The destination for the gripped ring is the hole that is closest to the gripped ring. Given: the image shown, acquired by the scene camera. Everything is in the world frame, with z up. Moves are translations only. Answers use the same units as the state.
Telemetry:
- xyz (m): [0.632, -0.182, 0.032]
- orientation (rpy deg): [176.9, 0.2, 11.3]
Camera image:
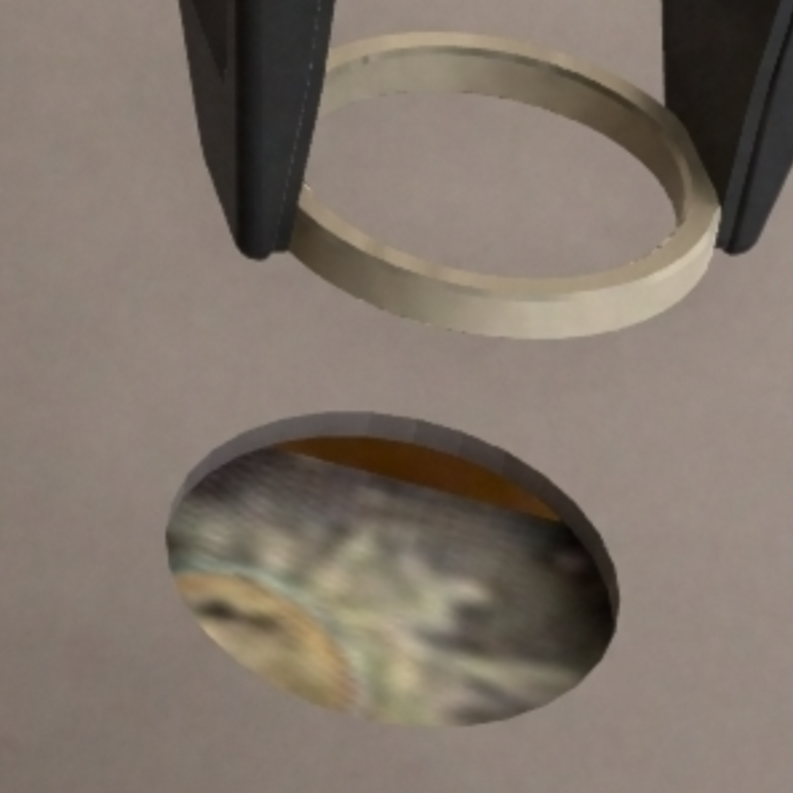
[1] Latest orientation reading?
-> [176.9, 0.2, 11.3]

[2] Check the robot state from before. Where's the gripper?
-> [0.632, -0.182, 0.032]

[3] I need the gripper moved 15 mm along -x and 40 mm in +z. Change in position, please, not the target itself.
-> [-0.015, 0.000, 0.040]
